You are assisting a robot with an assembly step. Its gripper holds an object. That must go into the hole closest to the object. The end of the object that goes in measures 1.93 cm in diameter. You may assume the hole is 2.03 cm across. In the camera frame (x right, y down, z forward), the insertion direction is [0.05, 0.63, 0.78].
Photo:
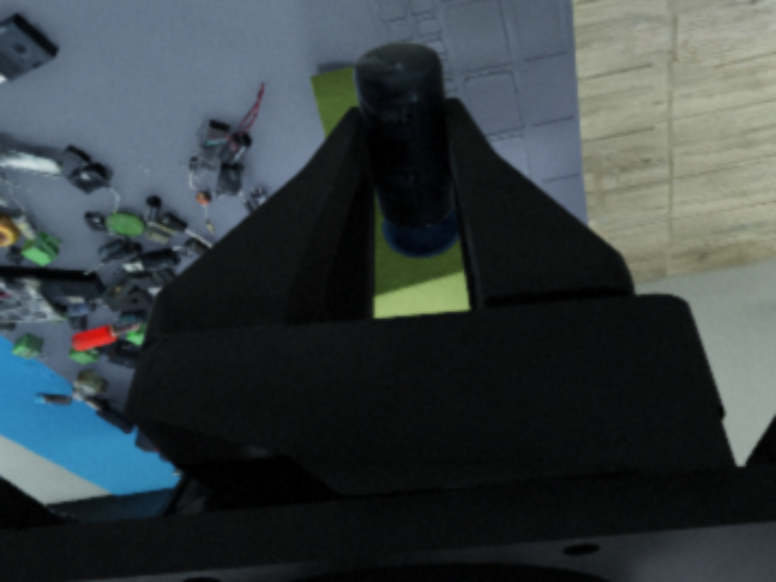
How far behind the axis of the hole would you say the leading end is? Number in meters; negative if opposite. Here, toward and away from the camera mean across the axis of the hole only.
-0.011

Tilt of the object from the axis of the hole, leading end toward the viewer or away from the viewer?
Toward

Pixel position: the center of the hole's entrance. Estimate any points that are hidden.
(422, 224)

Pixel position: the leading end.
(418, 207)

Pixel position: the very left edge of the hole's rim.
(386, 230)

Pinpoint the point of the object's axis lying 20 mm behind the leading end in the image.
(407, 140)

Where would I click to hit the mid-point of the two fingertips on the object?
(407, 123)

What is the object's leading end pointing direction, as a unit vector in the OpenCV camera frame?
[0.08, 0.76, 0.64]

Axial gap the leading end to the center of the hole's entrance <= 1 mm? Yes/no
No

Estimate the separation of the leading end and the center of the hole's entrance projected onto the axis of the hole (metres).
0.020

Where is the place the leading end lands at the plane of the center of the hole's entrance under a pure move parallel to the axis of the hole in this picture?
(425, 255)

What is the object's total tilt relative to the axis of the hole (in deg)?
11
